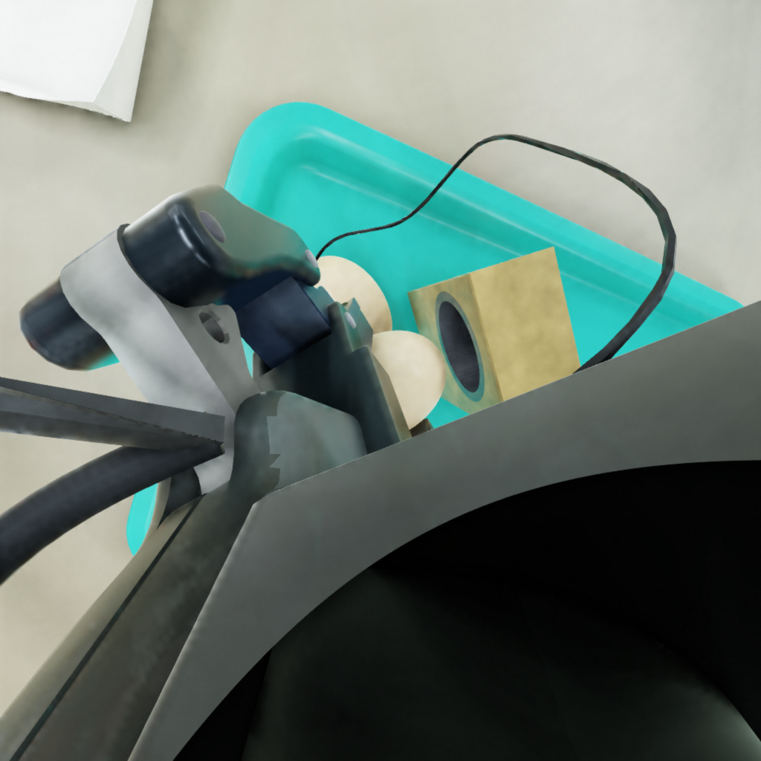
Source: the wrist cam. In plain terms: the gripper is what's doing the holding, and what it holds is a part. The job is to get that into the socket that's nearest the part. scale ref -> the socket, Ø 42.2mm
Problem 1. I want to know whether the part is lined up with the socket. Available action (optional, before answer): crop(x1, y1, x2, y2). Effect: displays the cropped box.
crop(330, 240, 530, 440)
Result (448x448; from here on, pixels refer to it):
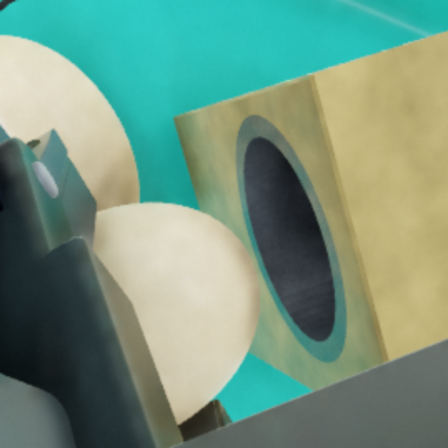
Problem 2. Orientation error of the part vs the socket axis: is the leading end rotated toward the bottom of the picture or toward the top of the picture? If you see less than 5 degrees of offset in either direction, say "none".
Up
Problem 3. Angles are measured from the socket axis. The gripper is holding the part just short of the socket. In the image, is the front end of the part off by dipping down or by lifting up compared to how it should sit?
up
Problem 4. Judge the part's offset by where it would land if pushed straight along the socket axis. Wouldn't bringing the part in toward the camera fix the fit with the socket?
No
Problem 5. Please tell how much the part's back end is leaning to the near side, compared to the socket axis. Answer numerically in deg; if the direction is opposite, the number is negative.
-2.9
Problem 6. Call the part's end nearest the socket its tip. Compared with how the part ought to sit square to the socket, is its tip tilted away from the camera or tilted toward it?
Toward it
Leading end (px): (245, 251)
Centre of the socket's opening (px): (286, 240)
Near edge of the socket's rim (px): (320, 229)
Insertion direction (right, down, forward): [0.94, -0.32, 0.10]
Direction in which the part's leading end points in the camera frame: [0.86, -0.51, 0.05]
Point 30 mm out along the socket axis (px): (143, 288)
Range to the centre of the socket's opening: 19.1 cm
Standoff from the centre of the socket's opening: 11 mm
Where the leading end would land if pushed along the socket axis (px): (298, 233)
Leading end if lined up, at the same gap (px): (235, 257)
